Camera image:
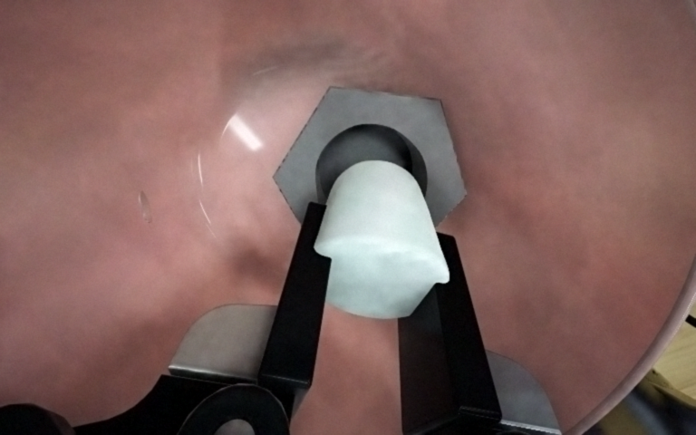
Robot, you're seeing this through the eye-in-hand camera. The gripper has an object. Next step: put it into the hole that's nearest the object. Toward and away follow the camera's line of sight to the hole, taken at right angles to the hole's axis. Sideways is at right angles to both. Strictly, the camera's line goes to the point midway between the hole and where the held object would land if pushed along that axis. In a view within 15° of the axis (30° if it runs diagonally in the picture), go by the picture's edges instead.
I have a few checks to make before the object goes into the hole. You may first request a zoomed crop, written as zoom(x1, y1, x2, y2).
zoom(230, 30, 550, 350)
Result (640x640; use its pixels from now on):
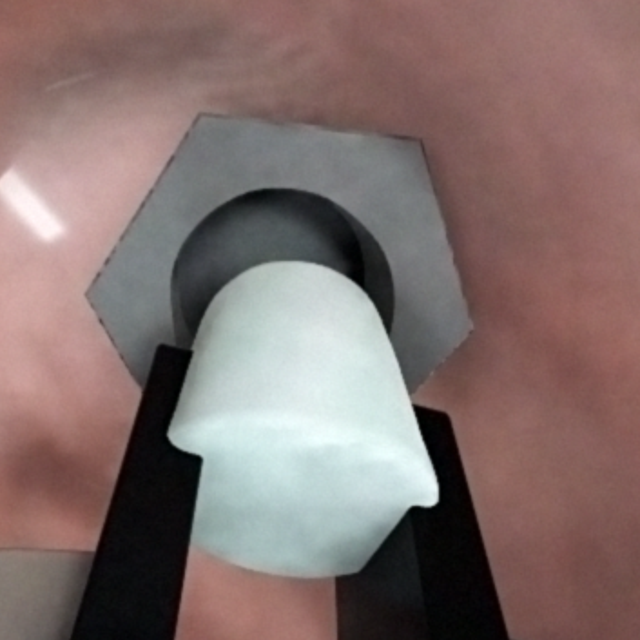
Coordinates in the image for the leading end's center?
[291, 344]
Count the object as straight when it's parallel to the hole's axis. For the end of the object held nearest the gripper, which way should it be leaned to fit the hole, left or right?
right
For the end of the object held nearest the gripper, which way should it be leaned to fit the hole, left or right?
right
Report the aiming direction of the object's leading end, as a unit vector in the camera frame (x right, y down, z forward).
[0.08, -0.65, 0.76]
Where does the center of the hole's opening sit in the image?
[285, 313]
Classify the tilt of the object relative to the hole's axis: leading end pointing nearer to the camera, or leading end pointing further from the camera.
nearer
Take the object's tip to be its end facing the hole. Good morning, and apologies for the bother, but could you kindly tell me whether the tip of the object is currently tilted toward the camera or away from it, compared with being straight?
Toward
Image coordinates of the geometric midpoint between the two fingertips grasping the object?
[280, 433]
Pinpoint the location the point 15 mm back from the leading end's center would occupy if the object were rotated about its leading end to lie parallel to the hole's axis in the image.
[308, 389]
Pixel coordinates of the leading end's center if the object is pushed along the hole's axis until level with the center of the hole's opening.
[286, 331]
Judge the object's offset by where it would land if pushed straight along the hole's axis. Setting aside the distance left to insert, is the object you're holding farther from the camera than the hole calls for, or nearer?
Farther
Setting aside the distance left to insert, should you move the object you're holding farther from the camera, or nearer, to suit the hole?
Nearer
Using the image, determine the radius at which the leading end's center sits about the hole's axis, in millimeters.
2.9
